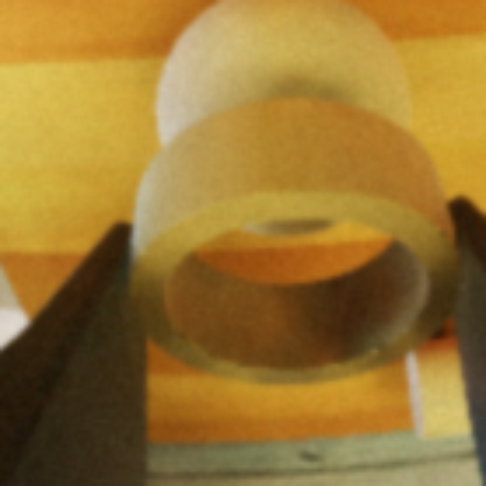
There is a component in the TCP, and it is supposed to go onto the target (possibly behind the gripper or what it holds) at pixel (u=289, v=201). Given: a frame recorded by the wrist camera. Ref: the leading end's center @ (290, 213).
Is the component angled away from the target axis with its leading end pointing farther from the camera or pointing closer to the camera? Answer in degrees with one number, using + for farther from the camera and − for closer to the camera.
-1

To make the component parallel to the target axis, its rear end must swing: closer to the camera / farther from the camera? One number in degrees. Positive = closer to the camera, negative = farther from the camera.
1

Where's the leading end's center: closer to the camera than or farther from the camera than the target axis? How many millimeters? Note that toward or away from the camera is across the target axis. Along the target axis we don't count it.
2.1 mm closer

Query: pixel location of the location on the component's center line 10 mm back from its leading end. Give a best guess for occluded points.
(294, 270)

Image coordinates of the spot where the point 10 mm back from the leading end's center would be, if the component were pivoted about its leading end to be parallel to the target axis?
(293, 270)

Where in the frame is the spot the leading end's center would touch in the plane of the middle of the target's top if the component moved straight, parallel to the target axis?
(289, 190)

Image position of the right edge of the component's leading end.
(440, 201)

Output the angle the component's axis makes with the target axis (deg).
1
